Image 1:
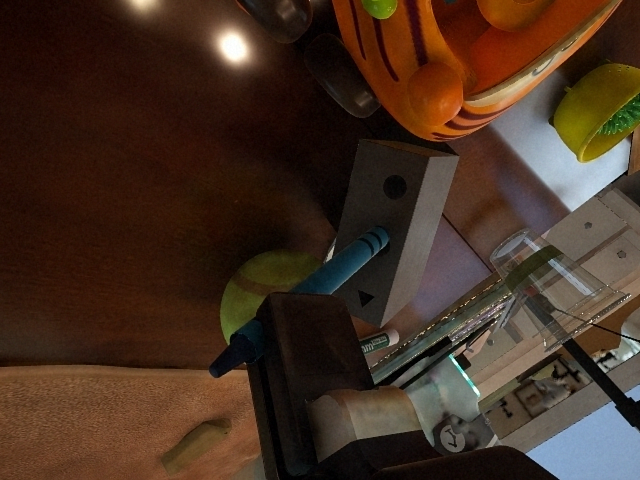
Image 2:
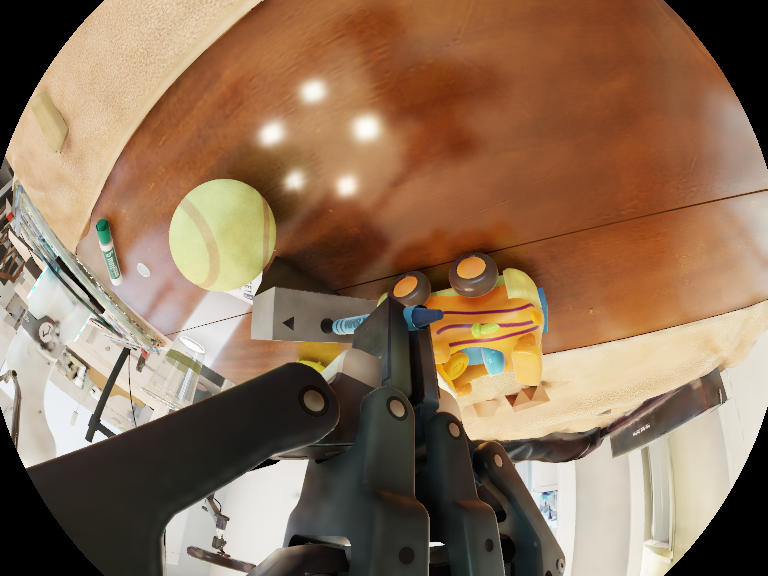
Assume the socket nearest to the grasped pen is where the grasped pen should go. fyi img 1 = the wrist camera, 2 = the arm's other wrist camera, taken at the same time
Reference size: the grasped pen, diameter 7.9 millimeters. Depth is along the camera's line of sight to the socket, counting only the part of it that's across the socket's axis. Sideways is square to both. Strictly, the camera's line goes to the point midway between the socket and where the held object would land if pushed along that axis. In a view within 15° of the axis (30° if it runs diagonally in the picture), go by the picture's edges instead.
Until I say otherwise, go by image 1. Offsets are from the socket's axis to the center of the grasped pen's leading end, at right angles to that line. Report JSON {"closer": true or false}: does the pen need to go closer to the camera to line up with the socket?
{"closer": false}
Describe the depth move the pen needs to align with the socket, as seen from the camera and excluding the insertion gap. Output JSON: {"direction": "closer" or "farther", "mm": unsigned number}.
{"direction": "farther", "mm": 3.6}
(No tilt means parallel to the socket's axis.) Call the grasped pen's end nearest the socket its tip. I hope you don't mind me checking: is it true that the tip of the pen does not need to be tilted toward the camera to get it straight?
Yes
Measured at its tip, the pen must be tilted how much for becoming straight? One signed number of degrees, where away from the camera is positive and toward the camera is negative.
+7°
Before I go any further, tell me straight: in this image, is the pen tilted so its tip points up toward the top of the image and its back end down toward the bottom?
Yes
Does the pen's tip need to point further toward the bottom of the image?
Yes
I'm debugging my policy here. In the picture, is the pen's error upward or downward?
Upward
